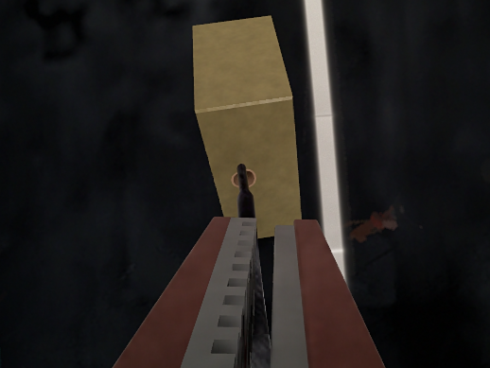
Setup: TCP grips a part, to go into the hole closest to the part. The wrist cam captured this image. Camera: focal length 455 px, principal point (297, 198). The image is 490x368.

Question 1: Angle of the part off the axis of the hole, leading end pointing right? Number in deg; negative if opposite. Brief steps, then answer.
Leading end at (241, 167)
30 mm back along its center line: (256, 277)
If it were straight, that would be at (254, 280)
The difference has a component of 1.9 px right
At about 5.53 px/mm, that's 1.9 / 5.53 = 0.3 mm
Its tail end leans asin(0.3 / 30) = 1° that way, so its leading end points left
Answer: -1
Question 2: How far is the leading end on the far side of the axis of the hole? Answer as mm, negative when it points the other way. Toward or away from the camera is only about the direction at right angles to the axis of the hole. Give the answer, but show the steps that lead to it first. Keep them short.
Leading end at (241, 167), hole at (244, 178)
Gap along the axis ≈ 2.5 mm
Pushed straight in, it lands at (240, 160)
Its miss has a component of 18.8 px to the near side
Scale that way ≈ 3.07 px/mm
Offset = 18.8 / 3.07 = 6.1 mm
Answer: -6.1
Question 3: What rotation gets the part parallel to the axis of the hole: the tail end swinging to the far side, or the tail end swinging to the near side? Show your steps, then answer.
If it were straight, the part would be seen about 44° from end-on
It's seen about 42° from end-on
Its tail end leans 44 - 42 = 2° to the near side, so its leading end points to the far side
Answer: far side
